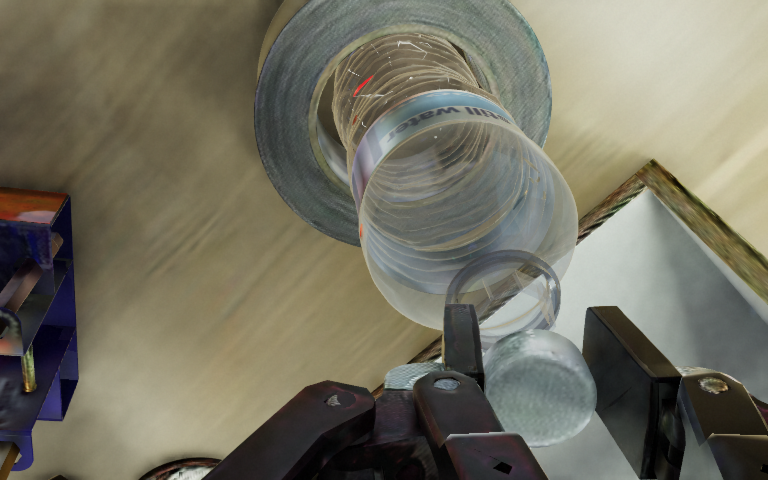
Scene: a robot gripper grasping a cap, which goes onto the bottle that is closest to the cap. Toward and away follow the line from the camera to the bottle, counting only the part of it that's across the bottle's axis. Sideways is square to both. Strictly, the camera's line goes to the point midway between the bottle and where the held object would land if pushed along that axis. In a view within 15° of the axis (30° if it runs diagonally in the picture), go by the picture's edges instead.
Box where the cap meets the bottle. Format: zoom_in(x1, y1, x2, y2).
zoom_in(410, 270, 610, 470)
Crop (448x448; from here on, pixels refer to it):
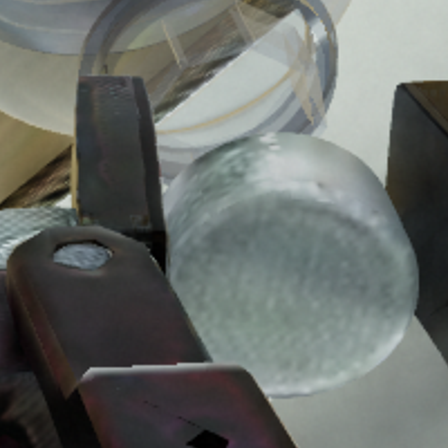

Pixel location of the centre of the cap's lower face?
(271, 238)

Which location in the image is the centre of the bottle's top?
(230, 122)

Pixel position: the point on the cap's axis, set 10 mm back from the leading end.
(290, 300)

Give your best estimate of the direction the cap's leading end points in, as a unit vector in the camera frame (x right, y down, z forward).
[0.00, -0.44, 0.90]

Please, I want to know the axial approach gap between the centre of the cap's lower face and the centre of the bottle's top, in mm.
8.3 mm

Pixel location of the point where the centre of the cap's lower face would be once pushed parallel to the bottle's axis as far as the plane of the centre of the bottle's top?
(248, 188)

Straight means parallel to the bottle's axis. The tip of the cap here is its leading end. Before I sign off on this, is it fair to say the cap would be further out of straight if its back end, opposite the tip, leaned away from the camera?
No

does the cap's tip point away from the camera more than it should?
yes

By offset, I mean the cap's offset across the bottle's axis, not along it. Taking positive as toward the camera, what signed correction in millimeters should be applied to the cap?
+9.4 mm

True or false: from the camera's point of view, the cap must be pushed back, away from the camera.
False
